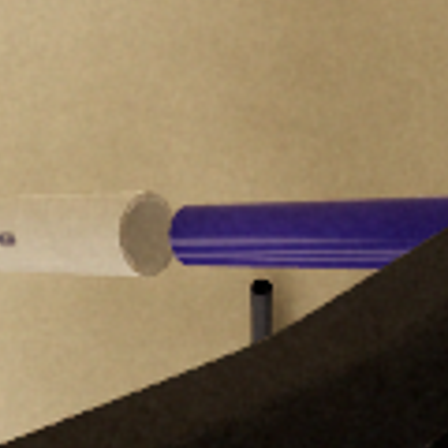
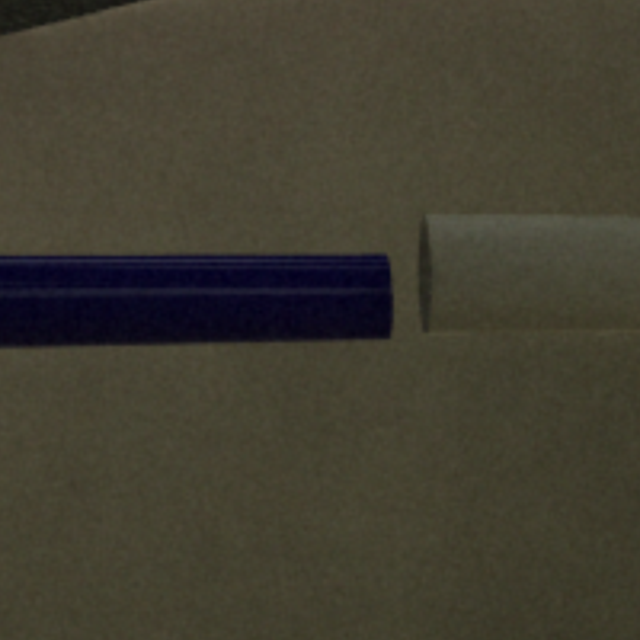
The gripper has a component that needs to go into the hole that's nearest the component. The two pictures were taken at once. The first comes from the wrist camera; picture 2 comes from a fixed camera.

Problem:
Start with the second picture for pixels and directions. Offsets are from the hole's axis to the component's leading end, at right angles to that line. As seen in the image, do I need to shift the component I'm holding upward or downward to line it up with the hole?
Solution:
upward
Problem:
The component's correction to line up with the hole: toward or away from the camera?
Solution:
Toward
